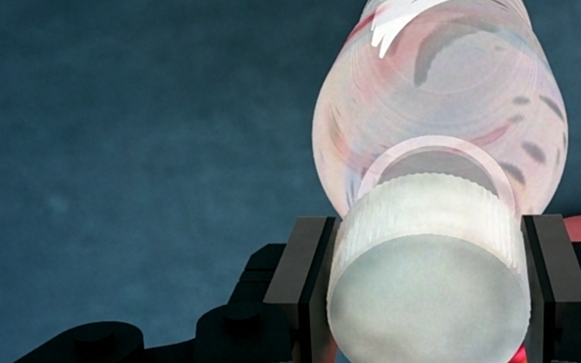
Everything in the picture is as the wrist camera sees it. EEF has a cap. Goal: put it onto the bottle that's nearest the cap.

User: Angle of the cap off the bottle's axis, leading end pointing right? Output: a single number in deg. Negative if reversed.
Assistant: -1
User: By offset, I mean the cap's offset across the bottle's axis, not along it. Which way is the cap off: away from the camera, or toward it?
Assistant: toward
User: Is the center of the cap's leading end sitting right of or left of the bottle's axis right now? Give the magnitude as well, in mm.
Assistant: Left, 1 mm
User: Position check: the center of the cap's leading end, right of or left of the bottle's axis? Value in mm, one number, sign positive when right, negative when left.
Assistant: -1
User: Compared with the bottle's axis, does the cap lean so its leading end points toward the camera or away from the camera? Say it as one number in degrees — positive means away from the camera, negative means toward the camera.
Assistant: -11
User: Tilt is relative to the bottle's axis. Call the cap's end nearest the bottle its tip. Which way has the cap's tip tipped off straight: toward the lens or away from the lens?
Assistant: Toward the lens, by 11°.
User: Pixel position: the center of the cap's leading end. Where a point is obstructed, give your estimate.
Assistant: (429, 254)
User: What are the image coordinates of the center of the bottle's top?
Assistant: (435, 212)
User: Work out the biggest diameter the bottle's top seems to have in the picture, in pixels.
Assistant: 160 px
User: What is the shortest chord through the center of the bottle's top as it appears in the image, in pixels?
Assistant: 149 px
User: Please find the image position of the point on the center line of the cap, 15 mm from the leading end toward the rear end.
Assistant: (428, 307)
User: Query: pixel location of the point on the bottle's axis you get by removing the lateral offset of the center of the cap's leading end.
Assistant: (432, 271)
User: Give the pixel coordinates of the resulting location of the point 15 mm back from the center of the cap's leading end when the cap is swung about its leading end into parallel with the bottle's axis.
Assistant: (427, 291)
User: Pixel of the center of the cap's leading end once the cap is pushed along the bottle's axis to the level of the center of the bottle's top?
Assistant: (433, 197)
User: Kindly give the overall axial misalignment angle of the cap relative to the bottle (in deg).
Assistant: 11 degrees
